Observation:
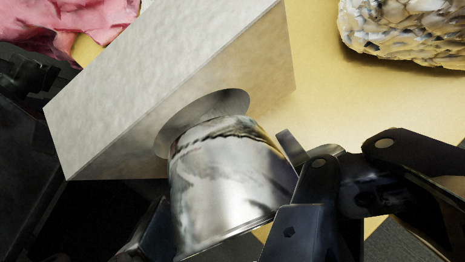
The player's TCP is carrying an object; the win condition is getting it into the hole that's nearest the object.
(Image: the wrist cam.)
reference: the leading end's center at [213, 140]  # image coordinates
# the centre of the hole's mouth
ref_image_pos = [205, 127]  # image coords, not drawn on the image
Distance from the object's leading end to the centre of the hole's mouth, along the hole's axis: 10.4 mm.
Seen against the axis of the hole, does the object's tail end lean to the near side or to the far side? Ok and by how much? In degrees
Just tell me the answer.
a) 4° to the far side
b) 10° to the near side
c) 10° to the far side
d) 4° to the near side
d

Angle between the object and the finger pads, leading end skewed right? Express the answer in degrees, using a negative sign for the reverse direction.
1

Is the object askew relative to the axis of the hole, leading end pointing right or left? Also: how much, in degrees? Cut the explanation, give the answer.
Right, 11°

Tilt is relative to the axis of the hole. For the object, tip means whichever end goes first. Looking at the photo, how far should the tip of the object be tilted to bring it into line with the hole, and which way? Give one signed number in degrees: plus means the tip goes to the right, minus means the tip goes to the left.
-11°
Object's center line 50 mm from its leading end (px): [244, 220]
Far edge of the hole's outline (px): [215, 142]
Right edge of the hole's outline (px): [250, 99]
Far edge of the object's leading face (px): [221, 153]
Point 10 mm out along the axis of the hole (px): [213, 139]
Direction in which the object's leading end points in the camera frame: [-0.36, -0.83, 0.42]
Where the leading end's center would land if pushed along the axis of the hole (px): [205, 127]
